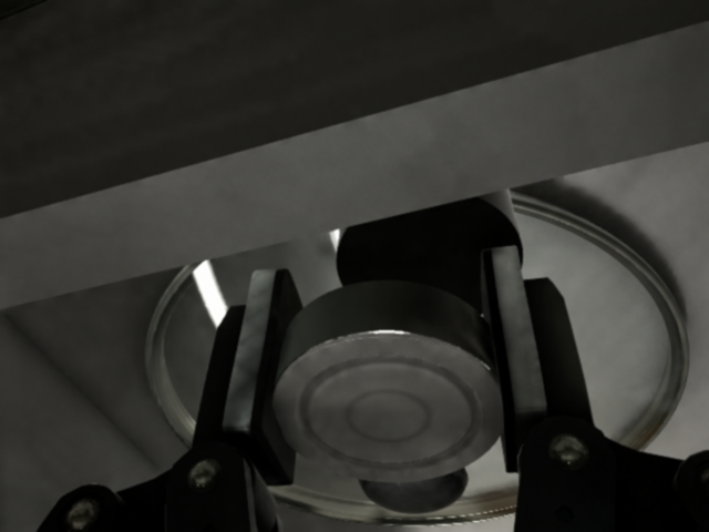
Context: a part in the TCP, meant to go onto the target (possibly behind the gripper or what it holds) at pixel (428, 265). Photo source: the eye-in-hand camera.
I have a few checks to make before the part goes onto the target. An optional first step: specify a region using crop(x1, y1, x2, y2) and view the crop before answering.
crop(170, 60, 610, 500)
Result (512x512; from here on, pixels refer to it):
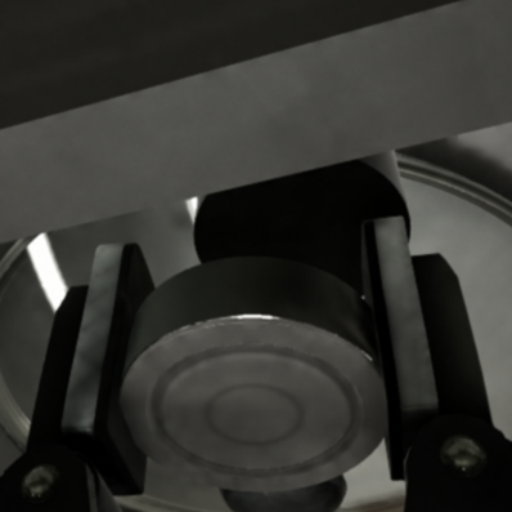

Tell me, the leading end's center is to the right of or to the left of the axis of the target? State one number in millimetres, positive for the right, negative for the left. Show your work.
Leading end at (254, 350), target at (300, 238)
Gap along the axis ≈ 26.1 mm
Pushed straight on, it lands at (255, 241)
Its miss has a component of 45.6 px to the left
Scale that way ≈ 5.38 px/mm
Offset = 45.6 / 5.38 = 8.5 mm
Answer: -8.5

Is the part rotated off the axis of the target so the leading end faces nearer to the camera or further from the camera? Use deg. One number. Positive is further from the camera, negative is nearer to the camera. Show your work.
If it were straight, the part would be seen about 51° from end-on
It's seen about 48° from end-on
Its rear end leans 51 - 48 = 3° nearer to the camera, so its leading end points further from the camera
Answer: 3
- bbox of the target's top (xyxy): [193, 150, 411, 312]
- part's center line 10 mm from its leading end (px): (253, 400)
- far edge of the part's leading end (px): (259, 426)
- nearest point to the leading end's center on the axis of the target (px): (307, 348)
